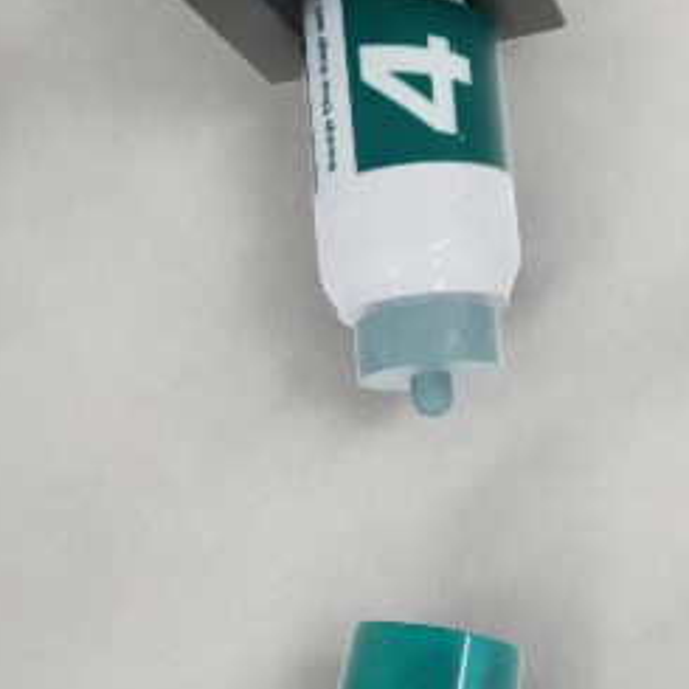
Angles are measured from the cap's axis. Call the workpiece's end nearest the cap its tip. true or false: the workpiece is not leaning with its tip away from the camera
false
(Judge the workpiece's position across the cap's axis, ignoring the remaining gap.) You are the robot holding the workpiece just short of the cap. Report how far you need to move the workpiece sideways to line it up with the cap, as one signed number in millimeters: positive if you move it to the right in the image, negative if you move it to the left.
+3.2 mm
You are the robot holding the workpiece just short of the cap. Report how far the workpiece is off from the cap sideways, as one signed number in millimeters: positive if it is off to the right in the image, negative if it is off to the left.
-3.2 mm
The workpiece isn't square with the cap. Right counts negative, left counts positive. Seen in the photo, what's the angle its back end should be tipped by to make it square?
-14°
